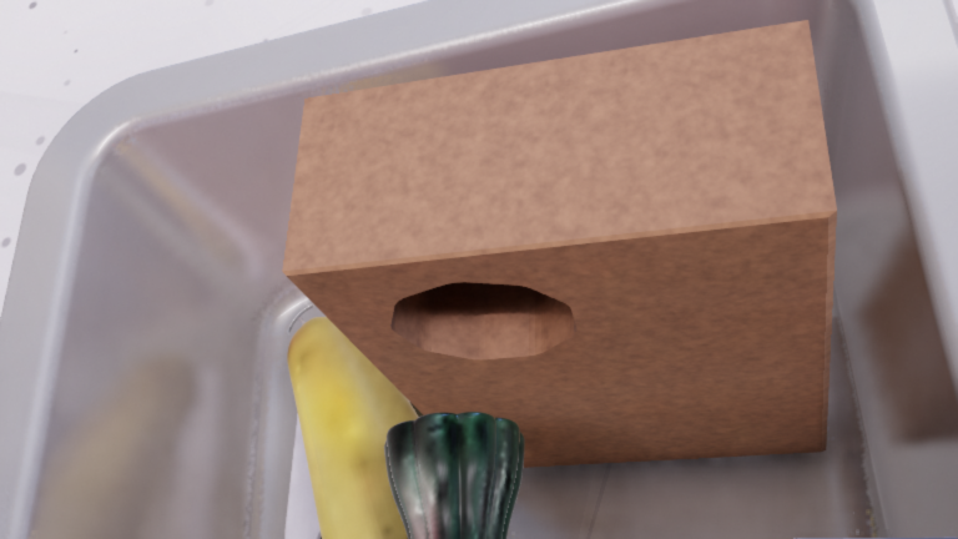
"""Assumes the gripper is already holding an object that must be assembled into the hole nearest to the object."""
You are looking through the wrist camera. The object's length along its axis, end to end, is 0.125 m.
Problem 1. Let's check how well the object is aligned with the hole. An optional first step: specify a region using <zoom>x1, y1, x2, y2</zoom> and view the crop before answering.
<zoom>280, 119, 700, 539</zoom>
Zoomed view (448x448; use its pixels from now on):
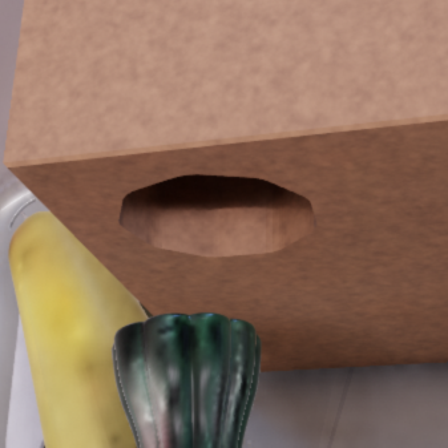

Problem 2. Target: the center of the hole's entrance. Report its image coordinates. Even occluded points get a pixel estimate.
(217, 219)

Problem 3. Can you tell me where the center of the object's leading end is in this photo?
(187, 331)

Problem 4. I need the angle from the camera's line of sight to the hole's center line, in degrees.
66 deg

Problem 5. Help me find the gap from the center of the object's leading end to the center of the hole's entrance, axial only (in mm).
11.9 mm

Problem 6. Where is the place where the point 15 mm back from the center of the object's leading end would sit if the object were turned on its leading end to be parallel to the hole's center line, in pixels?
(183, 428)

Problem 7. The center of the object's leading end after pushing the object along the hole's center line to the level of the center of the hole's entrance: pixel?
(190, 260)

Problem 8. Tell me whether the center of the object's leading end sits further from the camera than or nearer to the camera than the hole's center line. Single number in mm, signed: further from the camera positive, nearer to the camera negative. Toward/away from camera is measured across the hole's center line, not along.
16.5

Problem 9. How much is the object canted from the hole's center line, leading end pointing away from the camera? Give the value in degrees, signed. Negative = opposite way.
0

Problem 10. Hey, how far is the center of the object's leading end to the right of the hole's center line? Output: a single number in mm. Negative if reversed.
-3.8

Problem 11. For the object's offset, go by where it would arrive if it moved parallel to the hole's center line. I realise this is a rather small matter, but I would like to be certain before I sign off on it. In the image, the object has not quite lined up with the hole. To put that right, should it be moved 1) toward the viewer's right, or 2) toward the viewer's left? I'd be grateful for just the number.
1

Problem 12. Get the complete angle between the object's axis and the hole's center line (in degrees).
1 deg
